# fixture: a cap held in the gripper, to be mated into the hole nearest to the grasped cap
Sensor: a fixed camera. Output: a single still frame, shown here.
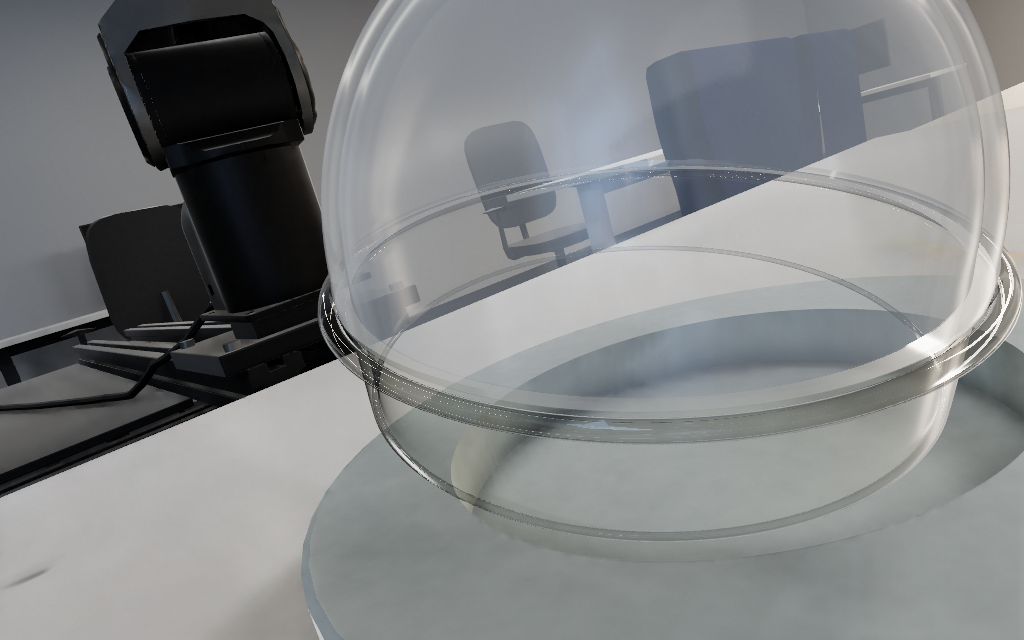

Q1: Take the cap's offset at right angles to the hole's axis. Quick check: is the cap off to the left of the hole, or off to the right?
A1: It's off to the left.
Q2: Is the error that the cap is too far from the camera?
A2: No
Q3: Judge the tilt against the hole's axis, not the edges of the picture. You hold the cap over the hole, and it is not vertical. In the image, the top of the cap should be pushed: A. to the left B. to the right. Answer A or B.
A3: A
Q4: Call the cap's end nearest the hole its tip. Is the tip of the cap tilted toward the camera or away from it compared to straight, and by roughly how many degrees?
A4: Away from the camera, 13°
